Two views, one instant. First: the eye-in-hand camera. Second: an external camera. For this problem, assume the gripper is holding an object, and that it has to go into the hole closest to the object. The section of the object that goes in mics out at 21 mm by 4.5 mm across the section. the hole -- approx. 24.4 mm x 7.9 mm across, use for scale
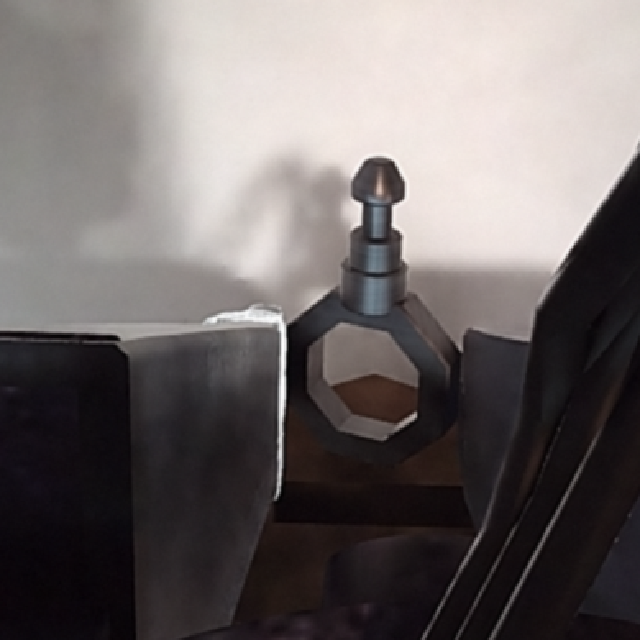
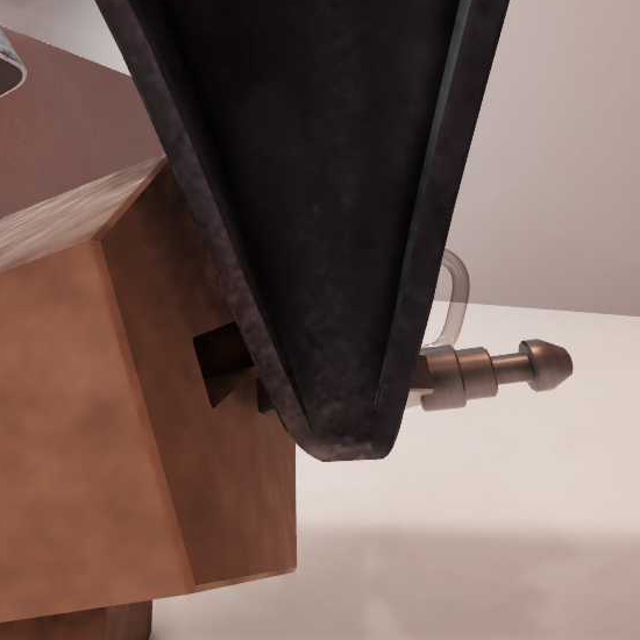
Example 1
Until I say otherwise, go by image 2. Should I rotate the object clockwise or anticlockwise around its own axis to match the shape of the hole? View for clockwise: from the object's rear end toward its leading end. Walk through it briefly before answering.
Across its leading end, its midline runs from [265, 383] to [267, 417]
Matched to the hole, that would run from [263, 383] to [269, 416]
So it's rolled about 24° clockwise
So: anticlockwise
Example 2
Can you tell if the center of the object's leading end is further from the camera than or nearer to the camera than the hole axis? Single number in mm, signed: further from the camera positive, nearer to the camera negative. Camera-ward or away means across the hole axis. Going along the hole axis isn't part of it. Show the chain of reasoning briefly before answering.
Image 2: leading end at [266, 400], hole at [234, 353]
Image 1: leading end at [365, 452], hole at [376, 504]
Let g be the gap along the axis, d the offset away from image 2's camera, and s the offset downward in image 2
s ≈ 7.0 mm
In image 2 it looks 2.6 mm out along the axis: 0.95 g + 0.32 d - 0.02 s = 2.6
In image 1 it looks -1.6 mm across the axis (right is positive): -0.99 d + 0.11 s = -1.6
Solving: g = 2.1 mm, d = 2.4 mm
So: 2.4
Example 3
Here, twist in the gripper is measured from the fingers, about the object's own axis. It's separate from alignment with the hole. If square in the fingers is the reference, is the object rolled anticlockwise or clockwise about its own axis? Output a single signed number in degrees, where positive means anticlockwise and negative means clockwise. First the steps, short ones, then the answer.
Across its leading end, its midline runs from [265, 383] to [267, 417]
Square in the fingers, that would run from [263, 383] to [269, 416]
So it's rolled about 25° clockwise
So: -25
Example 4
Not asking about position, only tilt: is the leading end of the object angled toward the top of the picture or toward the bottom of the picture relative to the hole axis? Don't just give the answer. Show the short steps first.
Leading end at [266, 400]
30 mm back along its center line: [507, 368]
If it were straight, that would be at [500, 342]
The difference has a component of 28.0 px toward the bottom of the picture
At about 8.81 px/mm, that's 28.0 / 8.81 = 3.2 mm
Its rear end leans asin(3.2 / 30) = 6° that way, so its leading end points toward the top of the picture
So: up
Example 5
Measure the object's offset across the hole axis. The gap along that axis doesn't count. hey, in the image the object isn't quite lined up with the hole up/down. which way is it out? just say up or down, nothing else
down
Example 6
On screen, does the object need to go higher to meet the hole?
Yes
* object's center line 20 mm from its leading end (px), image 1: [373, 300]
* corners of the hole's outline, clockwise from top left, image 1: [273, 480], [478, 486], [483, 528], [269, 522]
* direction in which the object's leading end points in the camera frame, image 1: [-0.05, 0.89, 0.45]
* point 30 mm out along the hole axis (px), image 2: [465, 289]
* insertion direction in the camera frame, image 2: [-0.93, 0.30, 0.23]
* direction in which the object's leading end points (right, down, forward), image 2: [-0.95, 0.19, 0.24]
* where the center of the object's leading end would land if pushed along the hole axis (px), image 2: [252, 403]
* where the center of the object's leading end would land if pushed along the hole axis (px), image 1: [365, 466]
